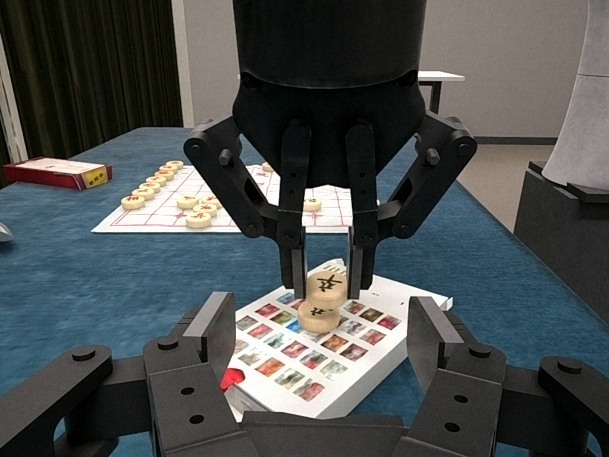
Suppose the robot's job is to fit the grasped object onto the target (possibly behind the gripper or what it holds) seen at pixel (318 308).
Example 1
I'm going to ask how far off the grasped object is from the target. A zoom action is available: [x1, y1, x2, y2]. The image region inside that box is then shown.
[280, 260, 380, 360]
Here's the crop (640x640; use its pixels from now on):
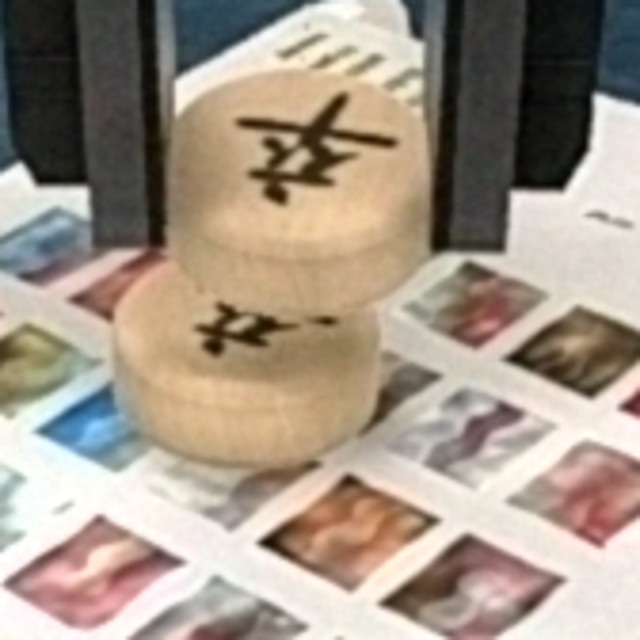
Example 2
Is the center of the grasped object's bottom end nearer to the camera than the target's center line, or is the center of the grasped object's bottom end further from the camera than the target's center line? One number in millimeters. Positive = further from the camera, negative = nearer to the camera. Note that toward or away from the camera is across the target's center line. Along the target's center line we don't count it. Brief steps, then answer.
Leading end at (298, 231), target at (246, 311)
Gap along the axis ≈ 11.4 mm
Pushed straight on, it lands at (295, 336)
Its miss has a component of 23.9 px nearer to the camera
Scale that way ≈ 5.87 px/mm
Offset = 23.9 / 5.87 = 4.1 mm
Answer: -4.1
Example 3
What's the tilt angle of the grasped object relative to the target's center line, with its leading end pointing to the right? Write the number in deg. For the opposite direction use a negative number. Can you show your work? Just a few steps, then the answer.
Leading end at (298, 231)
10 mm back along its center line: (298, 146)
If it were straight, that would be at (300, 135)
The difference has a component of 2.1 px to the left
At about 11.12 px/mm, that's 2.1 / 11.12 = 0.2 mm
Its rear end leans asin(0.2 / 10) = 1° that way, so its leading end points to the right
Answer: 1
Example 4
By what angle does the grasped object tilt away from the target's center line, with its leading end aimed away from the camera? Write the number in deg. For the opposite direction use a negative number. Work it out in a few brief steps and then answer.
If it were straight, the grasped object would be seen about 59° from end-on
It's seen about 49° from end-on
Its rear end leans 59 - 49 = 10° nearer to the camera, so its leading end points further from the camera
Answer: 10
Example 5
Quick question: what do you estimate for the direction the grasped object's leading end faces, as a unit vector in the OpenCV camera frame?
[0.02, 0.84, 0.54]
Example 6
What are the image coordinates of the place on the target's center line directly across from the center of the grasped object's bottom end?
(249, 206)
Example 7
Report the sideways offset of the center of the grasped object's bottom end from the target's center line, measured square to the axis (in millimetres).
6.1 mm
